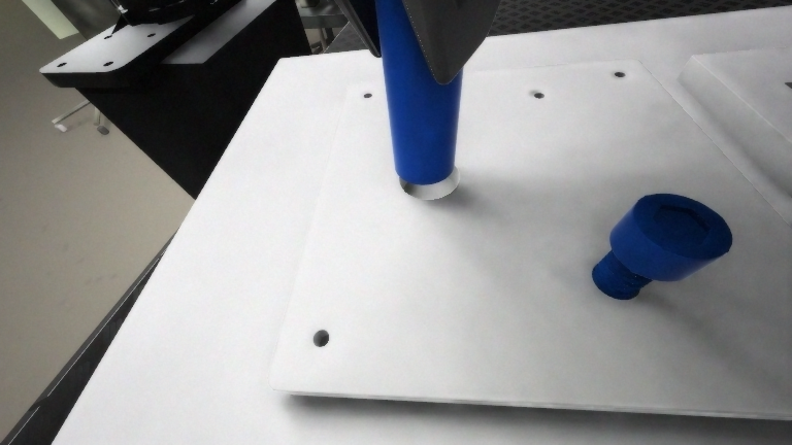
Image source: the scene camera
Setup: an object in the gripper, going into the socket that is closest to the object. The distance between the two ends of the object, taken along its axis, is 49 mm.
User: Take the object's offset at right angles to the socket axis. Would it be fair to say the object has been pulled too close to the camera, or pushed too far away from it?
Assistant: pulled
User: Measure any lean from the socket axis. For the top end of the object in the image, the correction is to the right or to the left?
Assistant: left
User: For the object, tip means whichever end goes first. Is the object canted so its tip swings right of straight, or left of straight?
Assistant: Left
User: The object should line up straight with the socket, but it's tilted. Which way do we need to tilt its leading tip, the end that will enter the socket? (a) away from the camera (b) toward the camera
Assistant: a
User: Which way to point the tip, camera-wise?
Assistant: Away from the camera.
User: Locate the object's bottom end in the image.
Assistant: x=424, y=165
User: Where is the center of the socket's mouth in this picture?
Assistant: x=429, y=176
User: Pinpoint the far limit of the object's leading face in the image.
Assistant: x=423, y=147
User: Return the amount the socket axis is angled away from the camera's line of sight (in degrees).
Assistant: 44.5
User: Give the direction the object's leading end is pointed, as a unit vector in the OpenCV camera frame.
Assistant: [0.09, 0.61, 0.78]
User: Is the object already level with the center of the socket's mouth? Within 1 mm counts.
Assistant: no
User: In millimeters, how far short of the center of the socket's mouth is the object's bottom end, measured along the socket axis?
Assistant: 5.8 mm
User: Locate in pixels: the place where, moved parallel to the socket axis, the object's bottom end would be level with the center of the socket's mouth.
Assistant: x=424, y=180
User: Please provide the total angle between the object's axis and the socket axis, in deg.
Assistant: 3.0
